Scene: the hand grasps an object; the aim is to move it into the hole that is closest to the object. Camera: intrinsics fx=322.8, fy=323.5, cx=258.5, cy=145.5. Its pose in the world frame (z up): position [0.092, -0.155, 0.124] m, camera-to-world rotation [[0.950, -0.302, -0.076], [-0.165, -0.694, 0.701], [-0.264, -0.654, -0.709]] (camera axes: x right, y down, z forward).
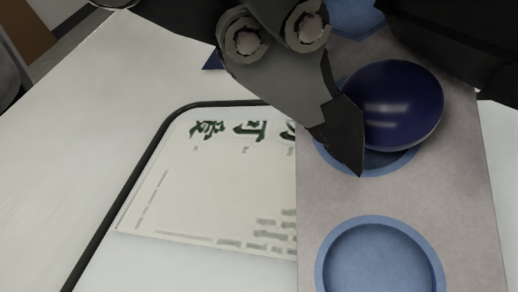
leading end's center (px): (387, 110)
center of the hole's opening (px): (365, 122)
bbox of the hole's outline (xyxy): [317, 78, 417, 169]
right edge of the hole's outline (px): (417, 127)
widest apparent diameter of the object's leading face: 98 px
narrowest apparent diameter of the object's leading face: 81 px
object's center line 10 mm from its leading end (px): (388, 94)
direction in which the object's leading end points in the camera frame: [0.30, 0.38, 0.87]
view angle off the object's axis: 28 degrees
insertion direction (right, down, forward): [0.29, 0.25, 0.92]
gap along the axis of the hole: 6 mm
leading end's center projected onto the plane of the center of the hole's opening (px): (385, 116)
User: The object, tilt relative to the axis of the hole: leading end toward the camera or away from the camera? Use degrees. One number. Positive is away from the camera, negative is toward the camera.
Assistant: -8
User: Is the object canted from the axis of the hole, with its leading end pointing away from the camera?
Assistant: no
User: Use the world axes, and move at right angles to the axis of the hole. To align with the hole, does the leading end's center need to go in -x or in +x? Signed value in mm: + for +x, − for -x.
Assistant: -7
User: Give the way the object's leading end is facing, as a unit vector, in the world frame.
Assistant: [0.11, 0.30, -0.95]
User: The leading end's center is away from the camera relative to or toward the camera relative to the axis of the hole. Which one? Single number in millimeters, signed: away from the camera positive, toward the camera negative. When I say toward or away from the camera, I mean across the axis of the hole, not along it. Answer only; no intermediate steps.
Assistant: 3
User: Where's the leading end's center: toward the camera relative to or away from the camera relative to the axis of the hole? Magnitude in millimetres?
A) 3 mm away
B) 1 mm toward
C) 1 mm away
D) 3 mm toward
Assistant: A
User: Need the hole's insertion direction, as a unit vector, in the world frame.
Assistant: [0.13, 0.43, -0.89]
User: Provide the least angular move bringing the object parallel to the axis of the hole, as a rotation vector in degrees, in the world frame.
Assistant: [8, -2, 0]
